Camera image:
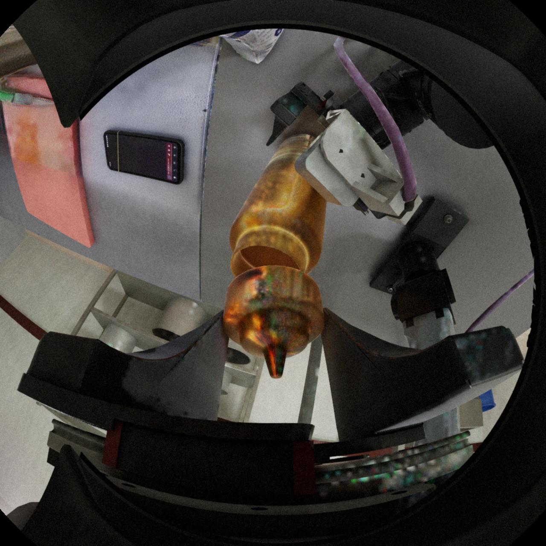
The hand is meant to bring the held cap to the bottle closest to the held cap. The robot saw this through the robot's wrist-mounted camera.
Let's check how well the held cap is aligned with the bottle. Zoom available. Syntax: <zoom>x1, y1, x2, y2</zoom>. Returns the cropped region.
<zoom>190, 170, 440, 420</zoom>
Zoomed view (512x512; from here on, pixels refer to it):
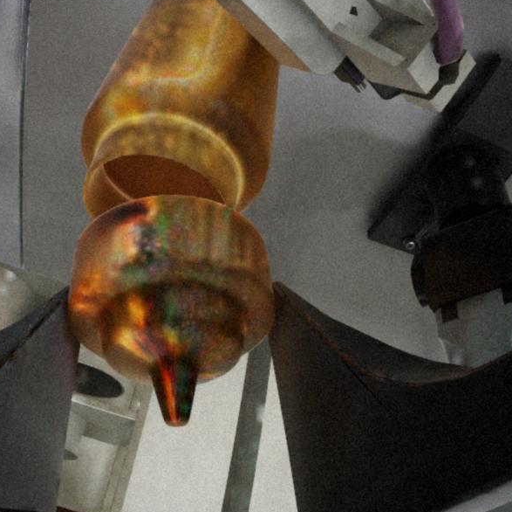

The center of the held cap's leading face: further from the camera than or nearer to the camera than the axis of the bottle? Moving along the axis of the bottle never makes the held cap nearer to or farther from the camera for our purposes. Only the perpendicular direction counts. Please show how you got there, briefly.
Leading end at [170, 265], bottle at [155, 211]
Gap along the axis ≈ 22.1 mm
Pushed straight on, it lands at [184, 211]
Its miss has a component of 8.5 px nearer to the camera
Scale that way ≈ 2.02 px/mm
Offset = 8.5 / 2.02 = 4.2 mm
So: Nearer

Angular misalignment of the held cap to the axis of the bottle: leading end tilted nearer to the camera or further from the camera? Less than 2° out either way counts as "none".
Further

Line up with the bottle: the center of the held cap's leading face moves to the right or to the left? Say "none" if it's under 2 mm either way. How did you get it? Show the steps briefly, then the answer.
Leading end at [170, 265], bottle at [155, 211]
Gap along the axis ≈ 22.1 mm
Pushed straight on, it lands at [184, 211]
Its miss has a component of 28.5 px to the right
Scale that way ≈ 3.07 px/mm
Offset = 28.5 / 3.07 = 9.3 mm
So: Left

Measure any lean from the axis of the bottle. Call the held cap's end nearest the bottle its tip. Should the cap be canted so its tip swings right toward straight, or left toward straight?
Right

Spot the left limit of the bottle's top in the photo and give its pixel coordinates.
[81, 189]

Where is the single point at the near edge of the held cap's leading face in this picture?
[191, 194]

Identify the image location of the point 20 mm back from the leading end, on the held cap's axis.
[171, 322]

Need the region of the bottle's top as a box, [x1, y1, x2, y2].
[81, 151, 232, 260]

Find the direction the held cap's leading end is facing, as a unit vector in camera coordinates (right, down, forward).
[-0.02, -0.69, 0.72]

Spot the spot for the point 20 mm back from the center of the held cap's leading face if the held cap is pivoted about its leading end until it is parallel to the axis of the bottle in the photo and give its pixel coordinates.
[154, 323]

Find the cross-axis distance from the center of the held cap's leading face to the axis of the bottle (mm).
10.2
